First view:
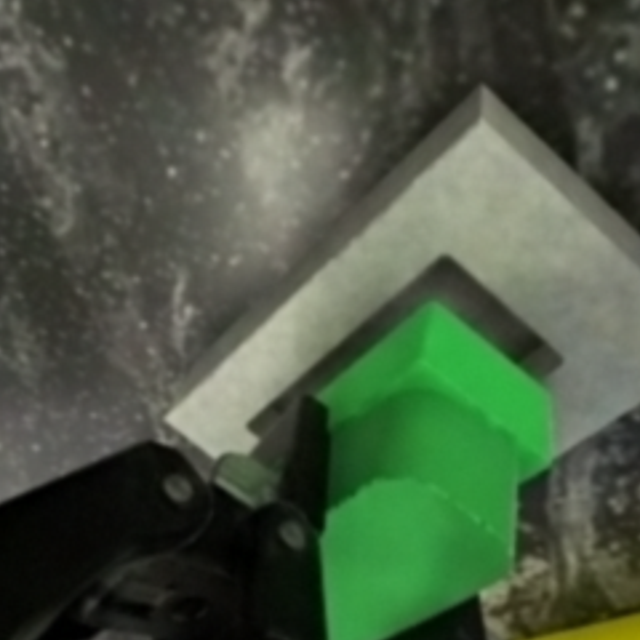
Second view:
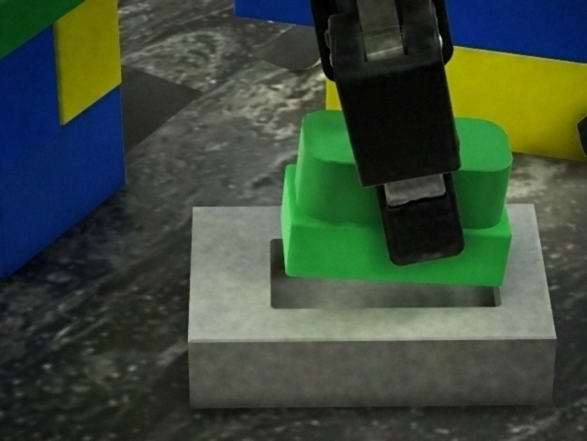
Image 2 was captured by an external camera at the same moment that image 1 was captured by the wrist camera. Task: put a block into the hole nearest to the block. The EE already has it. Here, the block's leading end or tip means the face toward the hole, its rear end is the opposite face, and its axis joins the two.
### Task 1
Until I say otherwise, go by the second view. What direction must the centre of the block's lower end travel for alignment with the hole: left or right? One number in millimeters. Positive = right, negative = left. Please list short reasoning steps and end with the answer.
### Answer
Leading end at [390, 250], hole at [383, 272]
Gap along the axis ≈ 6.9 mm
Pushed straight in, it lands at [389, 269]
Its miss has a component of 6.0 px right
Scale that way ≈ 3.4 px/mm
Offset = 6.0 / 3.4 = 1.8 mm
Final answer: -1.8
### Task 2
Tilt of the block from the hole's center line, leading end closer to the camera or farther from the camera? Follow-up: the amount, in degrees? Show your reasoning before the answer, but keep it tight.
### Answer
If it were straight, the block would be seen about 54° from end-on
It's seen about 56° from end-on
Its rear end leans 56 - 54 = 2° farther from the camera, so its leading end points closer to the camera
Final answer: 2 degrees closer
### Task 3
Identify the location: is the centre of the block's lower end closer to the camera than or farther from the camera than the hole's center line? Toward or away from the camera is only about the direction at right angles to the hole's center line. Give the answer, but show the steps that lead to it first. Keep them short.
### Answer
The second view: leading end at [390, 250], hole at [383, 272]
The first view: leading end at [388, 424], hole at [394, 395]
Let g be the gap along the axis, d the offset away from the second view's camera, and s the offset to the right in the second view
s ≈ 1.8 mm
In the second view it looks 6.3 mm out along the axis: 0.81 g + 0.59 d = 6.3
In the first view it looks 0.0 mm across the axis (right is positive): 0.78 d - 0.63 s = 0.0
Solving: g = 6.7 mm, d = 1.5 mm
Final answer: farther
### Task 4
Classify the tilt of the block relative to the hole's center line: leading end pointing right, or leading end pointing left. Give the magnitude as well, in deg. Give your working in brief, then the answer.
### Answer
Leading end at [390, 250]
10 mm back along its center line: [394, 222]
If it were straight, that would be at [390, 222]
The difference has a component of 3.5 px right
At about 3.45 px/mm, that's 3.5 / 3.45 = 1.0 mm
Its rear end leans asin(1.0 / 10) = 6° that way, so its leading end points left
Final answer: 6 degrees left
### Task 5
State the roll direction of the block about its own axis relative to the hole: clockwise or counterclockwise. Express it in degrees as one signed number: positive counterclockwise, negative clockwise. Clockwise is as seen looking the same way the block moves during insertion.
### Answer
2
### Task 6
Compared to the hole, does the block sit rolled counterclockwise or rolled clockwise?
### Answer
counterclockwise
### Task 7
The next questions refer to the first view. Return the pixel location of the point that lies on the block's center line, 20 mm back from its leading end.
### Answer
[370, 498]
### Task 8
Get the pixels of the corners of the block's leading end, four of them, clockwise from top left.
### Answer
[251, 448], [432, 296], [553, 394], [354, 524]
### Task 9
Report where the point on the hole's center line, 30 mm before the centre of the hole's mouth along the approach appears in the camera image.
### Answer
[376, 496]
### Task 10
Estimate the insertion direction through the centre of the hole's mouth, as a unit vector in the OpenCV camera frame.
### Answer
[0.18, -0.44, 0.88]
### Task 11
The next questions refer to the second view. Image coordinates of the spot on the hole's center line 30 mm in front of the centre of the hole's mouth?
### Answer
[385, 187]
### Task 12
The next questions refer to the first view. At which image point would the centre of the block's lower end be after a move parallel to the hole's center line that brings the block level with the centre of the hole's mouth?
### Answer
[392, 403]
